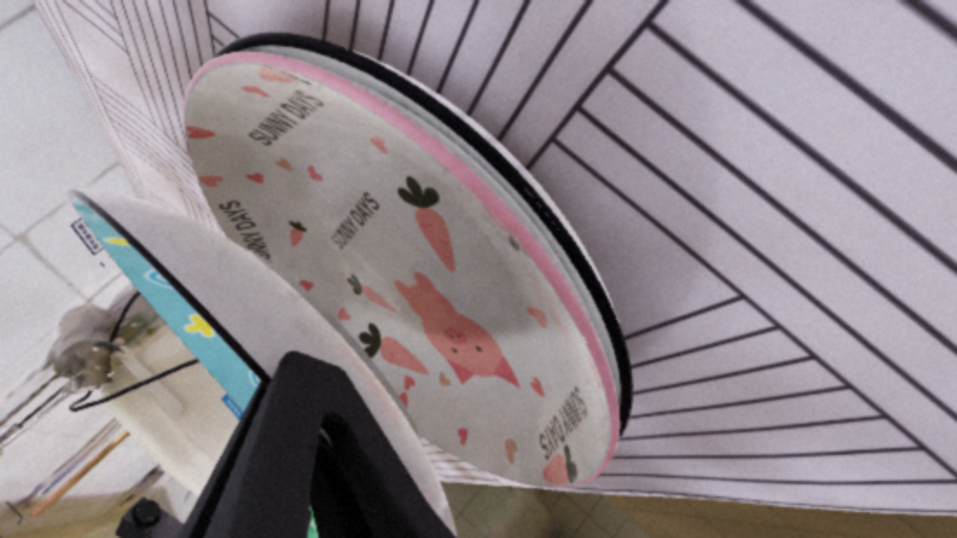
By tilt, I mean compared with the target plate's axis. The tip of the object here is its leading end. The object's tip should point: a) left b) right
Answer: a

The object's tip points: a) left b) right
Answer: b

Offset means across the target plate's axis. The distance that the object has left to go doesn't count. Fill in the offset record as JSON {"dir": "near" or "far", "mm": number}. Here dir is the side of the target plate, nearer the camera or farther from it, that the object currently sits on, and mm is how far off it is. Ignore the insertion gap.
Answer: {"dir": "far", "mm": 9.0}

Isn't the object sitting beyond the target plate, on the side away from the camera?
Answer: Yes
